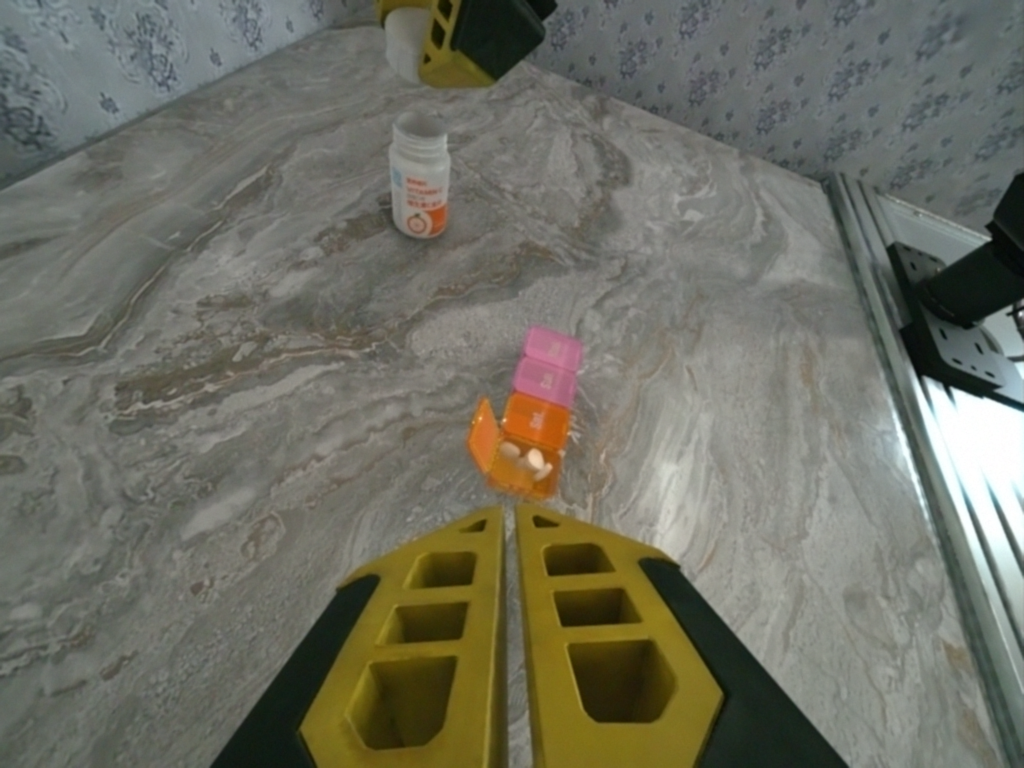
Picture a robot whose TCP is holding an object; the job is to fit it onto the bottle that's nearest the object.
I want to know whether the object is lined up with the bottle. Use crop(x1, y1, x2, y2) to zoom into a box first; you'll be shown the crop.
crop(340, 0, 520, 180)
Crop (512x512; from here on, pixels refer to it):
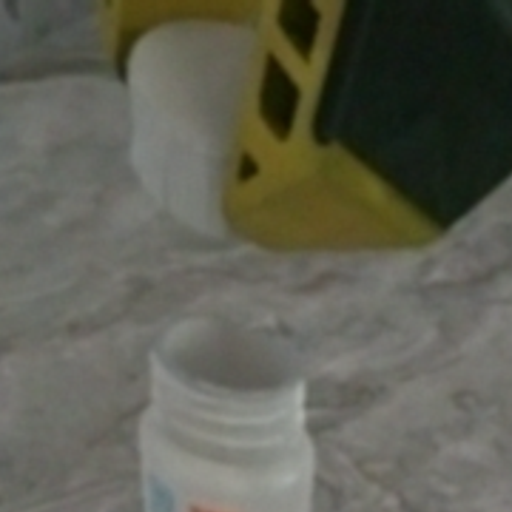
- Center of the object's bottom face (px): (233, 173)
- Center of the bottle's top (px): (229, 353)
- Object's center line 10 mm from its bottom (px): (235, 119)
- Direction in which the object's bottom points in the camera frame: [-0.26, 0.31, 0.91]
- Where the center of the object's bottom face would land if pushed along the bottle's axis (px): (231, 352)
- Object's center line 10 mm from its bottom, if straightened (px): (234, 113)

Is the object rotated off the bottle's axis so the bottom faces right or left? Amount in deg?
1.4° left

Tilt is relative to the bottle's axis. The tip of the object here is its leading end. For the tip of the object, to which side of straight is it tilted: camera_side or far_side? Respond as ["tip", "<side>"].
["tip", "far_side"]

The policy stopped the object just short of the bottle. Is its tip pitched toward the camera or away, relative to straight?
Its tip is pitched away from the camera.
